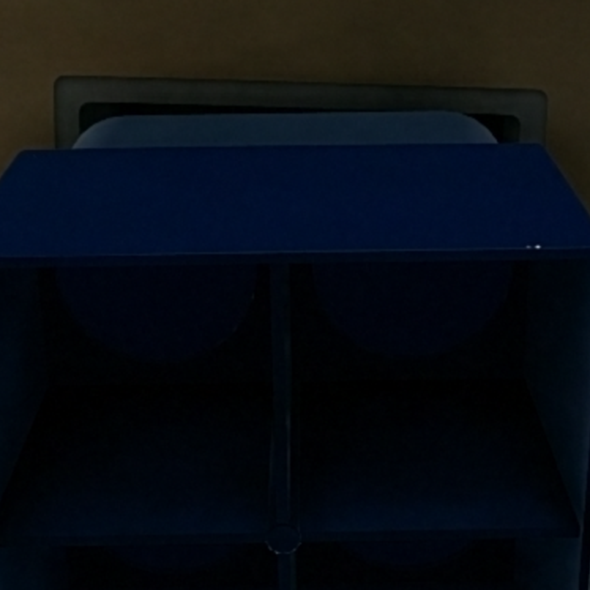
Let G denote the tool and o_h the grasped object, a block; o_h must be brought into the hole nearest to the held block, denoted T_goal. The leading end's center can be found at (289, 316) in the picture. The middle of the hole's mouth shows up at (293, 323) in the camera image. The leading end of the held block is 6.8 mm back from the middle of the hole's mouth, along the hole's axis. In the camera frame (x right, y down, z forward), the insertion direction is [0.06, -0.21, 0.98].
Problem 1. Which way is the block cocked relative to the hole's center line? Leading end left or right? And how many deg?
4° left
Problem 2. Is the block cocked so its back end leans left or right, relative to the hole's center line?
Right
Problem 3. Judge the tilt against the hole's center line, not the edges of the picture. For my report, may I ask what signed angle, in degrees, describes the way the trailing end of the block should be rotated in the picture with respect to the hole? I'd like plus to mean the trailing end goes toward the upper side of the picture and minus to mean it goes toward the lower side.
+10°
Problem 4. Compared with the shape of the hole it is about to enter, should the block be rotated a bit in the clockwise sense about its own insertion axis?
Yes
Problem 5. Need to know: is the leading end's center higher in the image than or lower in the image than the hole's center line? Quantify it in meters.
0.0027 m higher
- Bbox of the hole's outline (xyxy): [79, 101, 521, 534]
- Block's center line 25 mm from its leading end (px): (287, 395)
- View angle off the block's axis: 23°
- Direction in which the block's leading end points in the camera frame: [-0.02, -0.37, 0.93]
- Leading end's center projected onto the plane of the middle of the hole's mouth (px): (292, 306)
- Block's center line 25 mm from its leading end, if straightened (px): (272, 363)
